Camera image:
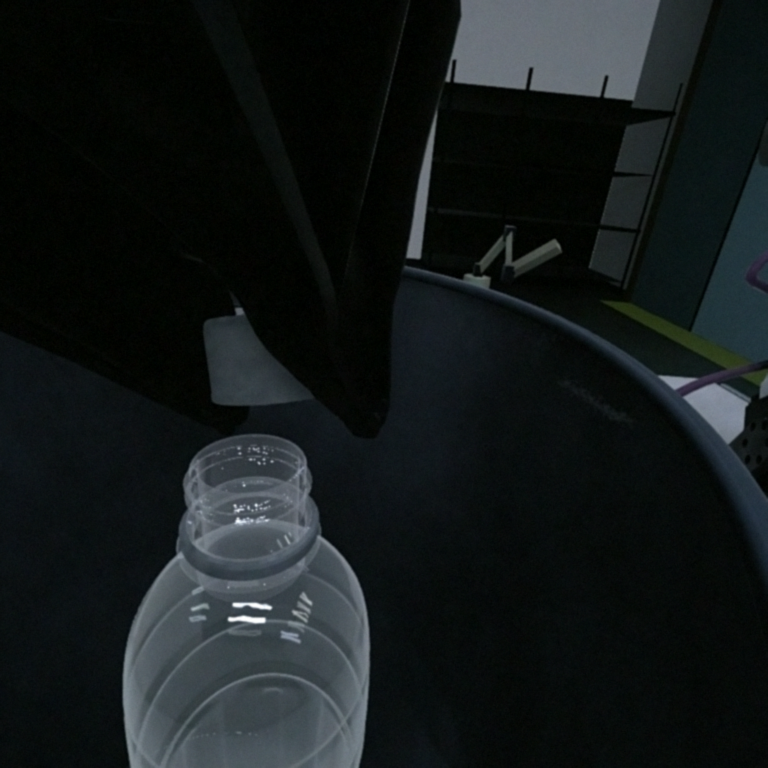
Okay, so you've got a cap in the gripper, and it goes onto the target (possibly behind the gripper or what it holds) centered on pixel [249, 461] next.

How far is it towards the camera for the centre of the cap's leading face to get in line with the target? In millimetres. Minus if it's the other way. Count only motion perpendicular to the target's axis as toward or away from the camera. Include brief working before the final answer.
Bottom at (288, 390), target at (249, 461)
Gap along the axis ≈ 16.3 mm
Pushed straight on, it lands at (288, 454)
Its miss has a component of 4.9 px farther from the camera
Scale that way ≈ 2.46 px/mm
Offset = 4.9 / 2.46 = 2.0 mm
So: 2.0

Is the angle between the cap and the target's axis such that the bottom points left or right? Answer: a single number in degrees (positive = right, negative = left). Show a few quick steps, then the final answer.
Bottom at (288, 390)
10 mm back along its center line: (282, 343)
If it were straight, that would be at (288, 346)
The difference has a component of 5.3 px left
At about 4.9 px/mm, that's 5.3 / 4.9 = 1.1 mm
Its top leans asin(1.1 / 10) = 6° that way, so its bottom points right
So: 6

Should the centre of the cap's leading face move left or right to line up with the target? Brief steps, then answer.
Bottom at (288, 390), target at (249, 461)
Gap along the axis ≈ 16.3 mm
Pushed straight on, it lands at (288, 454)
Its miss has a component of 38.8 px right
Scale that way ≈ 4.59 px/mm
Offset = 38.8 / 4.59 = 8.5 mm
So: Left

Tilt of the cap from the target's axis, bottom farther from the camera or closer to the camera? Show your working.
If it were straight, the cap would be seen about 65° from end-on
It's seen about 82° from end-on
Its top leans 82 - 65 = 17° farther from the camera, so its bottom points closer to the camera
So: Closer
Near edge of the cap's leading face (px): (289, 402)
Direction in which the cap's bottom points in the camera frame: [0.09, 0.98, 0.15]
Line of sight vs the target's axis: 57°
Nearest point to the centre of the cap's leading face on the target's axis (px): (247, 395)
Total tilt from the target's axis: 18°
